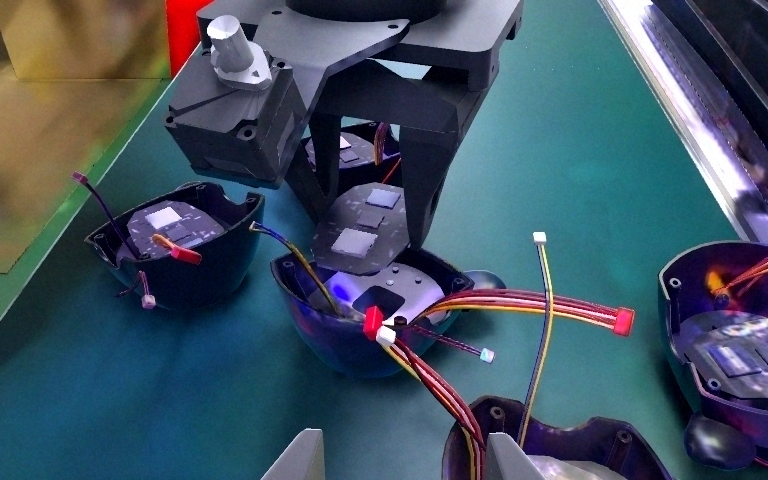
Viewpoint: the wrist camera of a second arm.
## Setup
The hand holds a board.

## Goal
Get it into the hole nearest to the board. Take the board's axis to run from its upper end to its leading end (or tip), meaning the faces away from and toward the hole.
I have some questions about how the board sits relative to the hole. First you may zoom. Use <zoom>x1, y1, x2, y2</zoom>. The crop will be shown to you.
<zoom>280, 210, 460, 390</zoom>
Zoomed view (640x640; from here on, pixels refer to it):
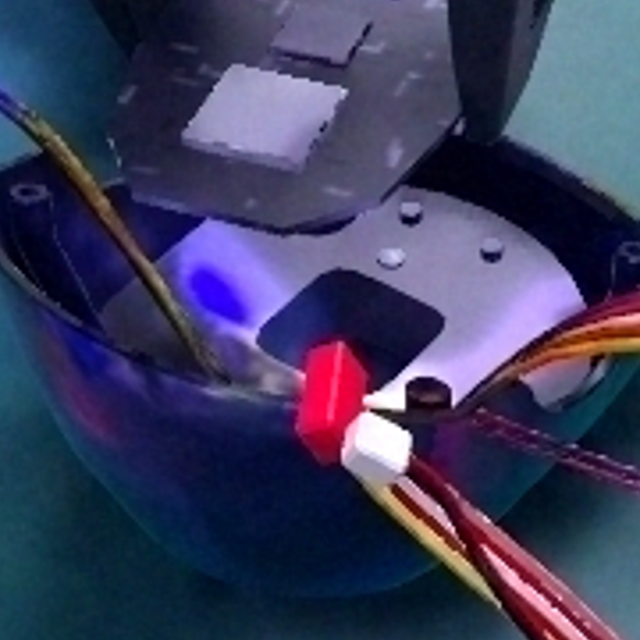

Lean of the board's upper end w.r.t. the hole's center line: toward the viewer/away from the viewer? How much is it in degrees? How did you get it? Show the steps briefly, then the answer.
If it were straight, the board would be seen about 51° from end-on
It's seen about 50° from end-on
Its upper end leans 51 - 50 = 1° toward the viewer, so its leading end points away from the viewer
Final answer: toward, 1°

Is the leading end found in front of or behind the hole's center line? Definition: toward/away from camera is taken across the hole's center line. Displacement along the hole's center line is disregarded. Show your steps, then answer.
Leading end at (316, 211), hole at (350, 330)
Gap along the axis ≈ 27.7 mm
Pushed straight in, it lands at (321, 371)
Its miss has a component of 40.5 px toward the viewer
Scale that way ≈ 5.04 px/mm
Offset = 40.5 / 5.04 = 8.0 mm
Final answer: in front

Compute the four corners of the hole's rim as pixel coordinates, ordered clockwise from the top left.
(241, 342), (334, 260), (458, 317), (367, 405)

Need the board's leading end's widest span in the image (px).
93 px

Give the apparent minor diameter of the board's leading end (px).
60 px

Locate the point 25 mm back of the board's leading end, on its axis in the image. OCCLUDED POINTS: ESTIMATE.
(312, 51)

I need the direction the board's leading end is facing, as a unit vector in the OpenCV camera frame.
[0.00, 0.79, 0.61]

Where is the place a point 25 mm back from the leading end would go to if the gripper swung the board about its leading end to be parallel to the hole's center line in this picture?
(310, 50)
